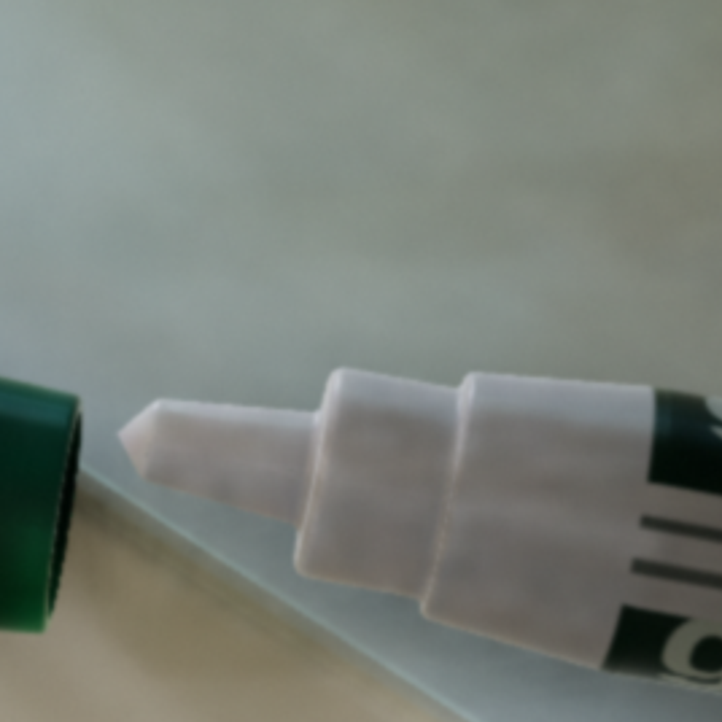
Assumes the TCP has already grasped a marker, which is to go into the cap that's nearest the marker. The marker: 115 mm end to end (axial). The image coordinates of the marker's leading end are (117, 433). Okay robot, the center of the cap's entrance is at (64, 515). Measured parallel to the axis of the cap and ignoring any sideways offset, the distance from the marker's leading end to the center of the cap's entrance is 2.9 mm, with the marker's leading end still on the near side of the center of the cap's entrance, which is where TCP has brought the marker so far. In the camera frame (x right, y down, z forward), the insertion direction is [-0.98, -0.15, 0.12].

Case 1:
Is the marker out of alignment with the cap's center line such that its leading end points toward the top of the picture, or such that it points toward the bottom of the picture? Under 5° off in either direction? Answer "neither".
neither

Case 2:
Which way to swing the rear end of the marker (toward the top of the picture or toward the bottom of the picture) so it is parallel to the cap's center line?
up

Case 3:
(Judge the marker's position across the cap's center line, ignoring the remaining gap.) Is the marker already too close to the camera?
Yes

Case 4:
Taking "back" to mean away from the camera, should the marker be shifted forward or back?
back

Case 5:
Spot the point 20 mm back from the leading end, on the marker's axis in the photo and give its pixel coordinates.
(442, 494)

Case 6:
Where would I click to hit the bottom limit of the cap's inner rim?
(48, 619)

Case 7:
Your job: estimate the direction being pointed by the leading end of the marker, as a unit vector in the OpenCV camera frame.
[-0.98, -0.19, 0.06]

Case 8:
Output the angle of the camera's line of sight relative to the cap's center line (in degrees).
86°

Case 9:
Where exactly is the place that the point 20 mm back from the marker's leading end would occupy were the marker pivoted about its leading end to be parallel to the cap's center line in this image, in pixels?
(445, 483)

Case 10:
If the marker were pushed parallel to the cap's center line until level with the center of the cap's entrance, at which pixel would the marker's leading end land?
(69, 426)

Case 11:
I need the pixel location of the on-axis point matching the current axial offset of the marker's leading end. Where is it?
(111, 522)
